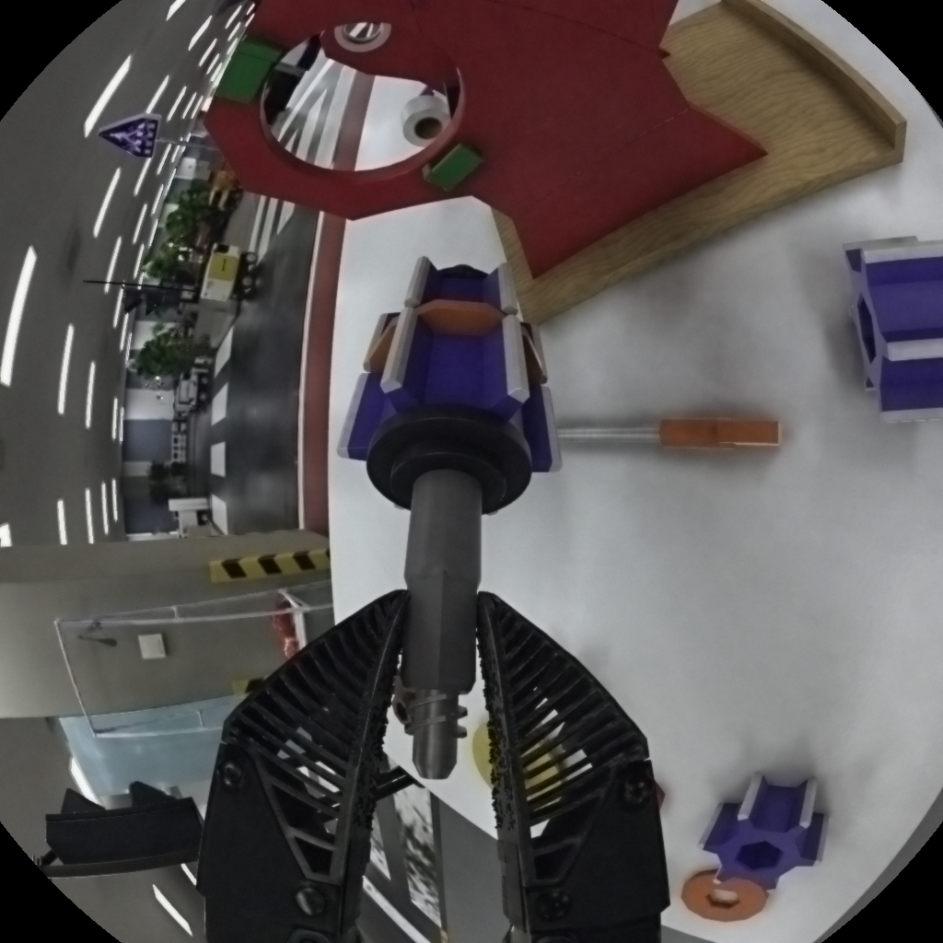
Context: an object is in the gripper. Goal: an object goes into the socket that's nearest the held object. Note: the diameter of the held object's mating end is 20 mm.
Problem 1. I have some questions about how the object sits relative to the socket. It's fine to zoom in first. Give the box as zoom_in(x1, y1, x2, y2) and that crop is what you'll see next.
zoom_in(180, 50, 570, 440)
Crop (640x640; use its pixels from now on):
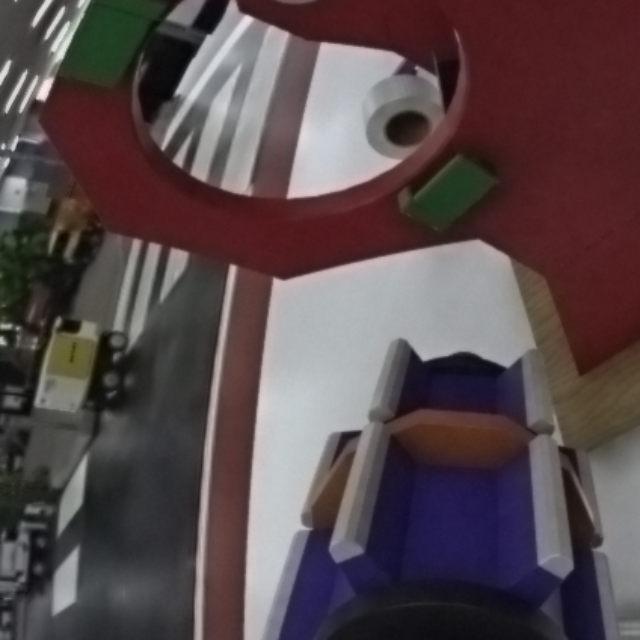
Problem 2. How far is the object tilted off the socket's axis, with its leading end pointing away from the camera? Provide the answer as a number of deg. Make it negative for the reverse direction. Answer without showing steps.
+29
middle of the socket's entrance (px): (407, 129)
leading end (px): (464, 374)
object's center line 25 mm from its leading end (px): (461, 409)
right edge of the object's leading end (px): (491, 370)
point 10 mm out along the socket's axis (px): (410, 139)
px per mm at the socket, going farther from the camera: 1.6
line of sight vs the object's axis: 26 deg
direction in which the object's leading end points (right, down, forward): [0.02, -0.80, 0.60]
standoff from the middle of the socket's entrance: 159.8 mm
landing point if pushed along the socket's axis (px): (406, 128)
